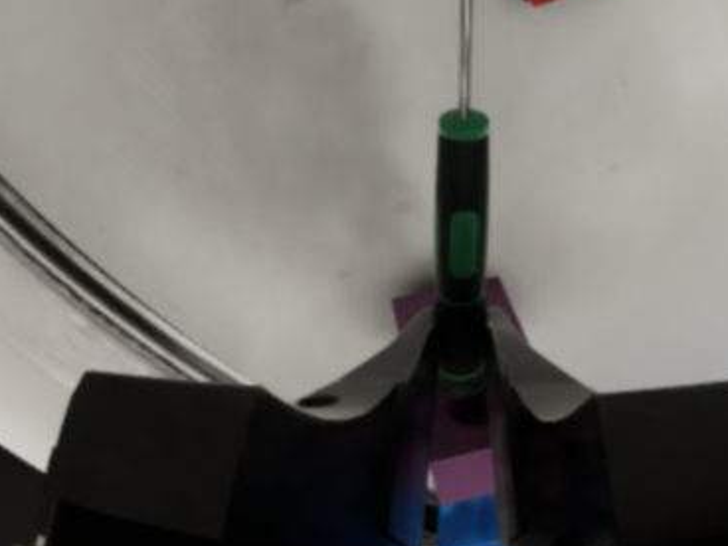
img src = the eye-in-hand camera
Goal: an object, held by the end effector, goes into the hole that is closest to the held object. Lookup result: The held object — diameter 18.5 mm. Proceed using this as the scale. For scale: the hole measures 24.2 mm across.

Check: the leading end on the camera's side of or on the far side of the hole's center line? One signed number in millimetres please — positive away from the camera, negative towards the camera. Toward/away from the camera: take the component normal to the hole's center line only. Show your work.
Leading end at (458, 377), hole at (475, 396)
Gap along the axis ≈ 9.6 mm
Pushed straight in, it lands at (460, 392)
Its miss has a component of 5.1 px away from the camera
Scale that way ≈ 2.32 px/mm
Offset = 5.1 / 2.32 = 2.2 mm
Answer: 2.2
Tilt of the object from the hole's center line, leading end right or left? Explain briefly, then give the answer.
Leading end at (458, 377)
50 mm back along its center line: (460, 282)
If it were straight, that would be at (449, 270)
The difference has a component of 10.9 px right
At about 3.77 px/mm, that's 10.9 / 3.77 = 2.9 mm
Its tail end leans asin(2.9 / 50) = 3° that way, so its leading end points left
Answer: Left
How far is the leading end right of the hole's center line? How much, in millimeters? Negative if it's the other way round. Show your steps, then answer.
Leading end at (458, 377), hole at (475, 396)
Gap along the axis ≈ 9.6 mm
Pushed straight in, it lands at (460, 392)
Its miss has a component of 14.4 px left
Scale that way ≈ 2.78 px/mm
Offset = 14.4 / 2.78 = 5.2 mm
Answer: -5.2
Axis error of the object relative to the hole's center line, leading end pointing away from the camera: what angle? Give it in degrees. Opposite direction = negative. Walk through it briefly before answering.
If it were straight, the object would be seen about 35° from end-on
It's seen about 30° from end-on
Its tail end leans 35 - 30 = 5° towards the camera, so its leading end points away from the camera
Answer: 5
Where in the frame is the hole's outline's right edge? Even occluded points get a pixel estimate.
(508, 393)
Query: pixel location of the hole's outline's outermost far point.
(472, 369)
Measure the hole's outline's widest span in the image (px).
67 px
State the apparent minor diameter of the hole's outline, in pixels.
56 px
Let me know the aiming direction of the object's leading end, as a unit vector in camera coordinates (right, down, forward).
[-0.03, 0.65, 0.76]
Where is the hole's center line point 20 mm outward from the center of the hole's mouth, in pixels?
(473, 363)
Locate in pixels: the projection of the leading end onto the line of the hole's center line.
(474, 381)
